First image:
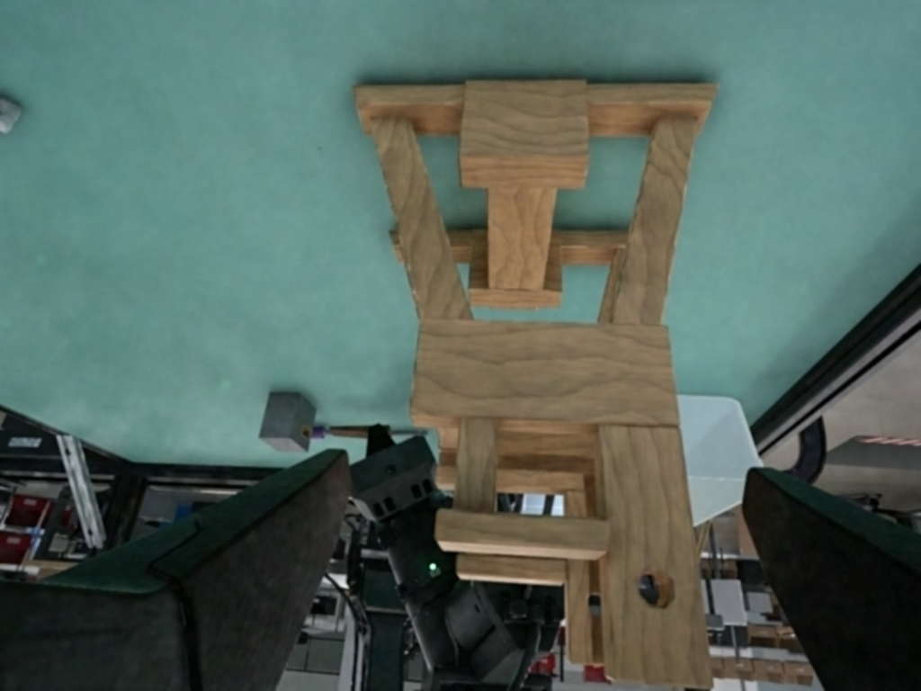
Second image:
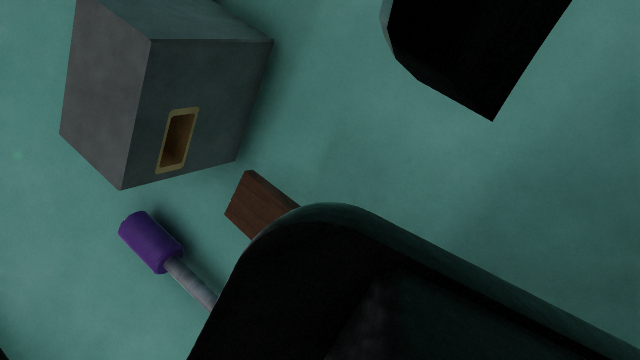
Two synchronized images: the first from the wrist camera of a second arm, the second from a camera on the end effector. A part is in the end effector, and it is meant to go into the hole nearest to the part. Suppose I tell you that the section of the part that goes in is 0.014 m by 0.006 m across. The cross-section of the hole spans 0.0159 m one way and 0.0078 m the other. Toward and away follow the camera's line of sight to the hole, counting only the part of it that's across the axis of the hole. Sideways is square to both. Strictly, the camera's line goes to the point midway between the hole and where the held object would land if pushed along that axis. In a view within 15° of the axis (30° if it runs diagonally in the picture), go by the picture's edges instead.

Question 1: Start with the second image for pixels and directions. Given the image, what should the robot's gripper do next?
Twist the part 9° counterclockwise, as seen from its rear end. Move the part 3.4 mm to the near side. Then push it straight in.
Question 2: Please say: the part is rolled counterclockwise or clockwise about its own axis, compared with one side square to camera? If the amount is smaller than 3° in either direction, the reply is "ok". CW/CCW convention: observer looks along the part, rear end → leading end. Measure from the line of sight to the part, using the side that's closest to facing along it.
Counterclockwise
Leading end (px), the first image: [331, 431]
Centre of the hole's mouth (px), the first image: [306, 432]
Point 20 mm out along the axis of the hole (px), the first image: [327, 433]
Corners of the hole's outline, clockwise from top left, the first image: [303, 425], [310, 431], [308, 439], [302, 433]
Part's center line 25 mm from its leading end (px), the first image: [358, 431]
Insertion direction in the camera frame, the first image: [-0.99, 0.00, 0.13]
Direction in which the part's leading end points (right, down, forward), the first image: [-0.99, -0.01, 0.12]
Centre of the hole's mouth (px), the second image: [177, 140]
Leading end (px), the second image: [237, 191]
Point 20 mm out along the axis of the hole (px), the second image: [227, 182]
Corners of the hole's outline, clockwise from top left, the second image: [171, 116], [195, 112], [182, 162], [158, 168]
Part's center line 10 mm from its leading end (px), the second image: [264, 214]
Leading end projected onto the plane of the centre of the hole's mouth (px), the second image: [182, 146]
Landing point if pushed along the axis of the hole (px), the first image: [307, 430]
